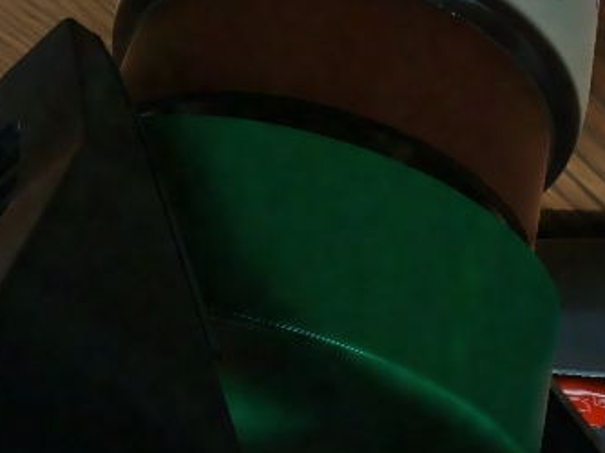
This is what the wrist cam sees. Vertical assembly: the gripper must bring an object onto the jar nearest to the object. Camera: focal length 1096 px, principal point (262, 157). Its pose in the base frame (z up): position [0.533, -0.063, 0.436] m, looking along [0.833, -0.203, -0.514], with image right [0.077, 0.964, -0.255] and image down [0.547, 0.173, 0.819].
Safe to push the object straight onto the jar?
No. Shift the object 3 mm to the far side. Then guide it straight on.

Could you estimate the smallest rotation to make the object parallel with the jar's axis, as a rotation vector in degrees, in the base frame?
[0, 0, 0]

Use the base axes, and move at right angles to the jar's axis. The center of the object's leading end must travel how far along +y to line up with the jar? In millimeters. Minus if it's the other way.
0

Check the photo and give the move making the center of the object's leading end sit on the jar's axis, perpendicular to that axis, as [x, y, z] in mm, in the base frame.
[2.8, 0.3, 0.0]

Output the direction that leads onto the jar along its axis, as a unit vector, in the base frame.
[0.00, 0.00, -1.00]
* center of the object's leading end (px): (282, 274)
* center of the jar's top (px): (300, 231)
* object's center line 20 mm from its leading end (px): (240, 427)
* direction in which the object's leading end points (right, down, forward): [0.25, -0.82, 0.51]
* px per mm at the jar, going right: 7.7

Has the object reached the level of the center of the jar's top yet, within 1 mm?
no
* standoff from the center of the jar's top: 8 mm
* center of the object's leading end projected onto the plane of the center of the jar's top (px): (297, 220)
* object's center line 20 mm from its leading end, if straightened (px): (239, 427)
